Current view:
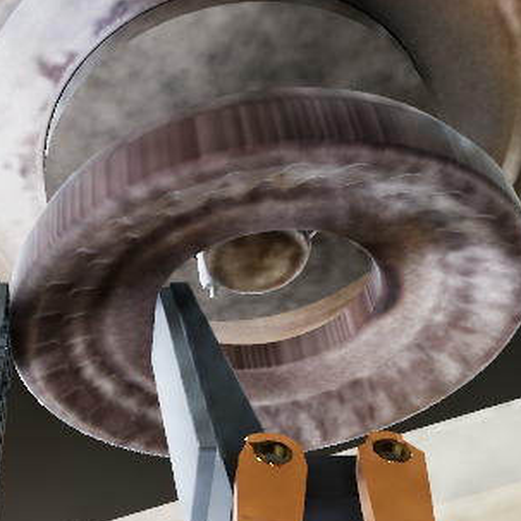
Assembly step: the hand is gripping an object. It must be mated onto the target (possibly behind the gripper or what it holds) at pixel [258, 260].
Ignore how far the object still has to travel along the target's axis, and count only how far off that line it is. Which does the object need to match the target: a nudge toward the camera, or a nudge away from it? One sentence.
It needs a nudge away from the camera.
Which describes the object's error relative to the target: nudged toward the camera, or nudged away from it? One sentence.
It's nudged toward the camera.
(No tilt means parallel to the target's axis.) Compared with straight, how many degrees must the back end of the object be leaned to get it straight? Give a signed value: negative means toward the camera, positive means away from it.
-5°
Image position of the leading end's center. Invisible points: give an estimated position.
(263, 281)
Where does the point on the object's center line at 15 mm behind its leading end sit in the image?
(273, 330)
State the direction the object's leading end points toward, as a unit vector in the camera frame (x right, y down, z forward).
[-0.11, -0.80, 0.59]
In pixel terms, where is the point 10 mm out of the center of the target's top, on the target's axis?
(264, 288)
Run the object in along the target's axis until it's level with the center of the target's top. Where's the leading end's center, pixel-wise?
(257, 253)
